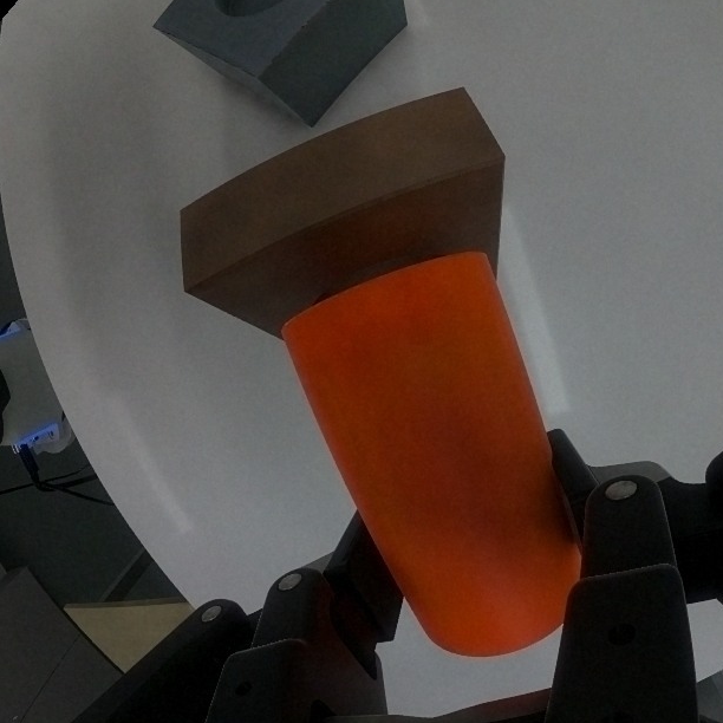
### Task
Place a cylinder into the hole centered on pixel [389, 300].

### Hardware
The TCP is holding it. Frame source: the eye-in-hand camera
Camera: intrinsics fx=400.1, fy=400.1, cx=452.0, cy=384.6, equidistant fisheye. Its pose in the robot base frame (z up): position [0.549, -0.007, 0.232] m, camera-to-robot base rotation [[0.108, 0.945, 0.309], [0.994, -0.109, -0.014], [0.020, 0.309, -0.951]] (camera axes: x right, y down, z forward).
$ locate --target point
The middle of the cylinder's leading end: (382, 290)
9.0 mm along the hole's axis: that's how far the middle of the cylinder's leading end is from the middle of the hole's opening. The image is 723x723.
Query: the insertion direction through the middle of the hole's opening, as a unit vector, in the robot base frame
[-0.87, -0.23, -0.43]

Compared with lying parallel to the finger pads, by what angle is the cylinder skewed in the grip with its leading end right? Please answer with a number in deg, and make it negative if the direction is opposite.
1
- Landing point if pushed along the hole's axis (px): (371, 255)

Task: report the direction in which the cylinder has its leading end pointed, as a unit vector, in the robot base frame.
[-0.96, -0.24, -0.12]
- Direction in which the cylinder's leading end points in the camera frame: [-0.34, -0.92, -0.18]

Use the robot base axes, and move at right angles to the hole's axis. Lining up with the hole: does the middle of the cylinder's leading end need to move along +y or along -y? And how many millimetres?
-y, 1.1 mm

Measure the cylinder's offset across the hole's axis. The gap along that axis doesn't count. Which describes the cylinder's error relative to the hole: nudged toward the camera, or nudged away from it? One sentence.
It's nudged toward the camera.

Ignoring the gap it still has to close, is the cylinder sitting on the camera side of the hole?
Yes

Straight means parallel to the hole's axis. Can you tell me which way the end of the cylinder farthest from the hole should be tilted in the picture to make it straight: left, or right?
Left

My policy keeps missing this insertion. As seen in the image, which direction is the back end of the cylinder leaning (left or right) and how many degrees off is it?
Right, 2 degrees
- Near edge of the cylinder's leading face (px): (379, 276)
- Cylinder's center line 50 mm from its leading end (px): (463, 499)
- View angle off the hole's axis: 68°

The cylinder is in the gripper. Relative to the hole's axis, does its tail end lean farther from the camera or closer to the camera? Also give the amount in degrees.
Farther, 18°

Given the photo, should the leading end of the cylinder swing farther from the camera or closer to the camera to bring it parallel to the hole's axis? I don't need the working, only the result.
Farther
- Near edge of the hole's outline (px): (377, 263)

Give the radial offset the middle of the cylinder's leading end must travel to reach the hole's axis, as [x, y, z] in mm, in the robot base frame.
[12.5, -1.1, -25.1]
